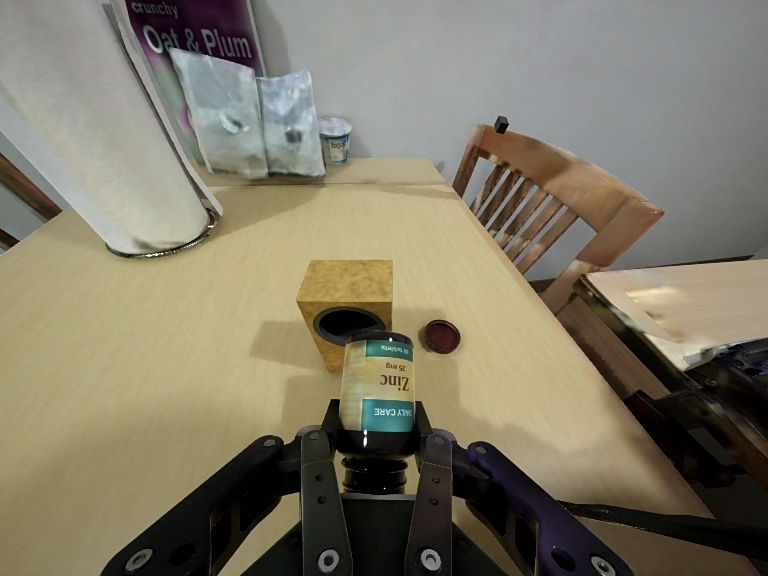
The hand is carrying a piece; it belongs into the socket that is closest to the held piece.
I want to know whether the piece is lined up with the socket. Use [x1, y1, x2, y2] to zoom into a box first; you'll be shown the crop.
[210, 216, 570, 576]
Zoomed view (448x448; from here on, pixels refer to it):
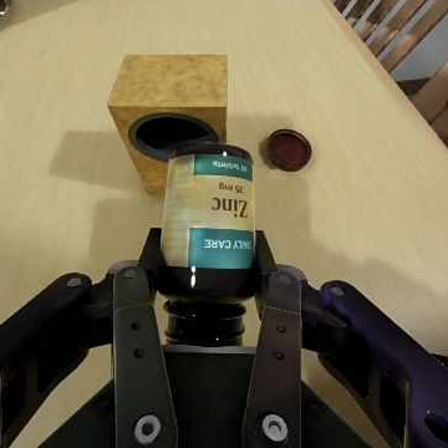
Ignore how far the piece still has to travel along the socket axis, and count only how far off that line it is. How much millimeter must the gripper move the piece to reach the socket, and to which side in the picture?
23.2 mm to the left
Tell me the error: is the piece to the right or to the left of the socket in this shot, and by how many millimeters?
To the right, 23.2 millimeters
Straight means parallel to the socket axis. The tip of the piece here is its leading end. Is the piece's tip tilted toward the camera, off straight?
Yes.
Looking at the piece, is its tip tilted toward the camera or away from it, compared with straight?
toward
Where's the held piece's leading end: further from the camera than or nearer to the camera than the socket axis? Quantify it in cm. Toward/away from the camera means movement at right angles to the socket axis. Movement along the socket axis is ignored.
nearer, 1.31 cm
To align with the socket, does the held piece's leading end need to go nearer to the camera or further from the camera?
further
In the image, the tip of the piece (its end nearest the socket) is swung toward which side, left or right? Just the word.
left
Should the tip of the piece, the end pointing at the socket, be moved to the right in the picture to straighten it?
Yes
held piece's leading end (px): (211,153)
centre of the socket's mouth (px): (173,140)
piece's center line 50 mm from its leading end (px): (207,253)
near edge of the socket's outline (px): (174,117)
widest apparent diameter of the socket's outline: 76 px
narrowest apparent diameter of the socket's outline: 42 px
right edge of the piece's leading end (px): (250,155)
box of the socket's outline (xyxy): [135, 117, 211, 160]
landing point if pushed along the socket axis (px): (212,132)
